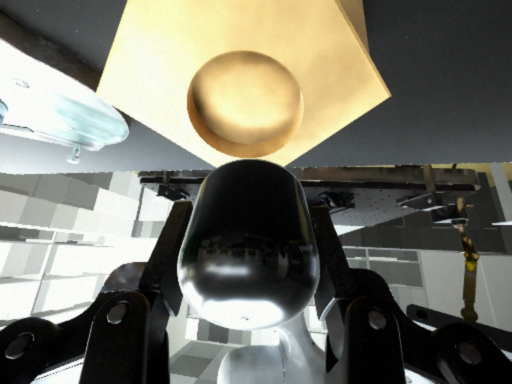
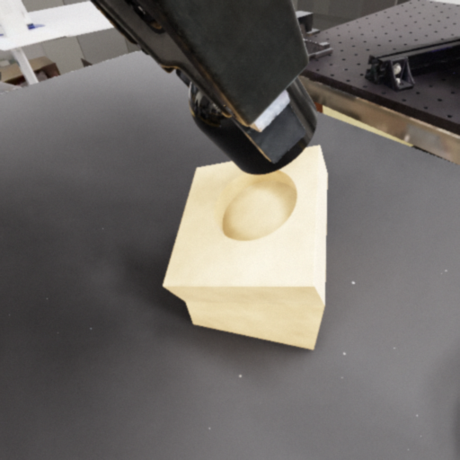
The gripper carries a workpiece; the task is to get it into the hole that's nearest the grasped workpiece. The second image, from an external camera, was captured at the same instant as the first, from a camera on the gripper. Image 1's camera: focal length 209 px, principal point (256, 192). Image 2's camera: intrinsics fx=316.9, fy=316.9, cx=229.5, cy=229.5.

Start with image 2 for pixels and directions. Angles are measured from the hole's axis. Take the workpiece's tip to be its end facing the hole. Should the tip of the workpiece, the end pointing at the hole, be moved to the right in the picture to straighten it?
No
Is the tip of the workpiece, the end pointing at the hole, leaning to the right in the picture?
Yes
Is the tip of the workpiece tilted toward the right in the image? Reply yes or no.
yes
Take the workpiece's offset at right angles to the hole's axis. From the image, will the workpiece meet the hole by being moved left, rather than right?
Yes
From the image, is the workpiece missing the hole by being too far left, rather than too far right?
No
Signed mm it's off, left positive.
-27.5 mm
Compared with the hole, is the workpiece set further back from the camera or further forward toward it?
Further back
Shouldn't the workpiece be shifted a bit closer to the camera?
Yes
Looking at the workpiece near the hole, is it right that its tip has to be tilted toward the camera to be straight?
Yes
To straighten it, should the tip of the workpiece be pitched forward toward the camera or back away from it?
The tip should be pitched forward toward the camera.
